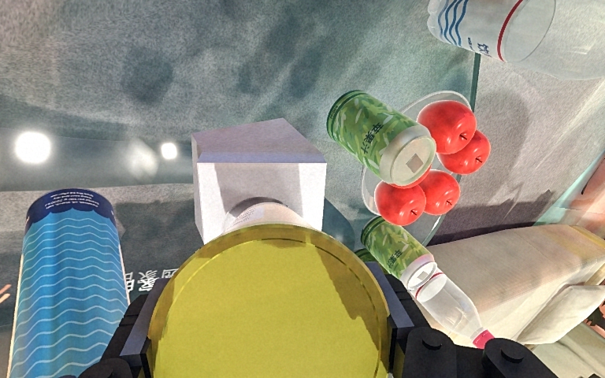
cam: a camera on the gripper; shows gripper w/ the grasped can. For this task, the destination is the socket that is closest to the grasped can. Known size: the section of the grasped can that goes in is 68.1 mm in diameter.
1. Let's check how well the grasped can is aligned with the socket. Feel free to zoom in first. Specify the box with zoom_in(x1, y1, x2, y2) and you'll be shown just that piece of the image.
zoom_in(110, 108, 380, 378)
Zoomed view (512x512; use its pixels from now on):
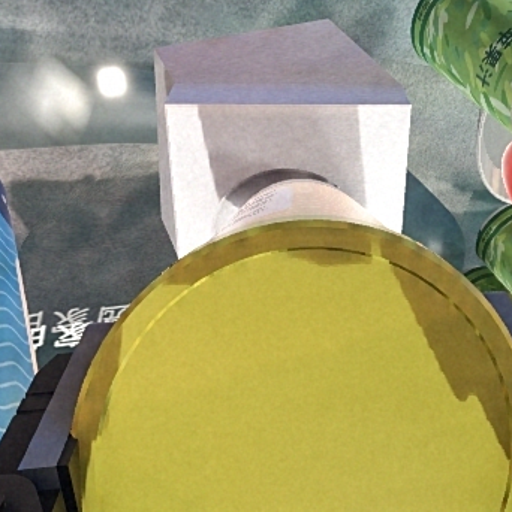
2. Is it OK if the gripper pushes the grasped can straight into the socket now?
Not yet. Swing the grasped can's rear end 24 degrees away from the camera, pivoting on its leading end. Shift the grasped can 6.8 mm left. Then guide it straight in.
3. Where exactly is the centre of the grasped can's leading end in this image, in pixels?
[300, 252]
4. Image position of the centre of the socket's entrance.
[285, 235]
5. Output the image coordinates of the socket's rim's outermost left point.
[210, 237]
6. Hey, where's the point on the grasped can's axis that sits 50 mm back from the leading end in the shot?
[302, 272]
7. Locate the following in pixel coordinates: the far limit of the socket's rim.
[287, 295]
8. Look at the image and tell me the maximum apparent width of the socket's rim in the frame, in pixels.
149 px
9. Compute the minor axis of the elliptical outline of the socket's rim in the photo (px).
127 px
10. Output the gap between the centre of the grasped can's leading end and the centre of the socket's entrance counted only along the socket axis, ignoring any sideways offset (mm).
15.5 mm
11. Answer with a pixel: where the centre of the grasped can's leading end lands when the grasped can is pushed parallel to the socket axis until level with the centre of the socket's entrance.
[300, 234]
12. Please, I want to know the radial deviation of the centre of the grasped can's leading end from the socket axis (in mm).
6.8 mm
